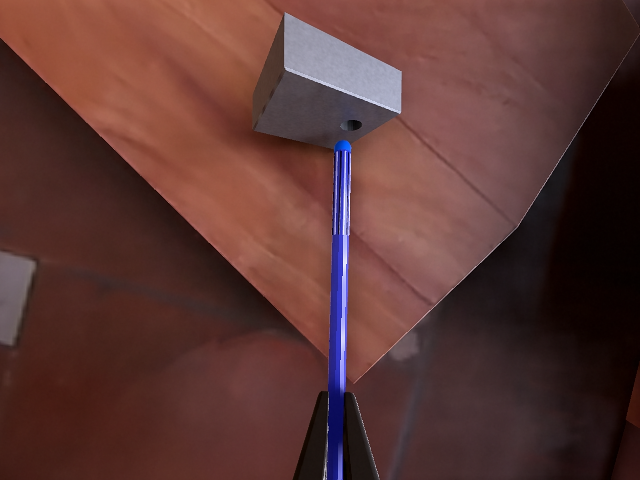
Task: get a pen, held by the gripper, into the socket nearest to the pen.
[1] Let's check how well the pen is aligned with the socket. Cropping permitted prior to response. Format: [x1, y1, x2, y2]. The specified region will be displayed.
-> [270, 90, 420, 240]
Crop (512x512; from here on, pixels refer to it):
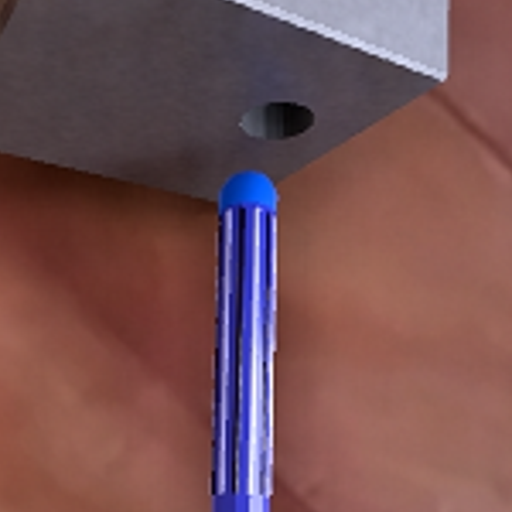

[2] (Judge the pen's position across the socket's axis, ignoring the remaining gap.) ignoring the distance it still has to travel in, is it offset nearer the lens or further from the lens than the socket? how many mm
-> further from the lens, 4.8 mm

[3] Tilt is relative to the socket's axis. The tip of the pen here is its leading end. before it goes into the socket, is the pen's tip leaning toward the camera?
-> no

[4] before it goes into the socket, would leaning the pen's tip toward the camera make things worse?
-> no

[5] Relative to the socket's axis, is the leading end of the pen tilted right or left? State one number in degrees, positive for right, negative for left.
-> 0.8

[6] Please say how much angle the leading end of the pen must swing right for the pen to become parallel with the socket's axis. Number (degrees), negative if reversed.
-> -0.8
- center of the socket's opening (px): x=277, y=121
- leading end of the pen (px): x=248, y=182
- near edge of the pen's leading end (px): x=247, y=167
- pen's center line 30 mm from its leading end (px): x=241, y=435
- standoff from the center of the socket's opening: 4.6 mm
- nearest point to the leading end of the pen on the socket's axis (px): x=276, y=163
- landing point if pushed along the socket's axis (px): x=248, y=143
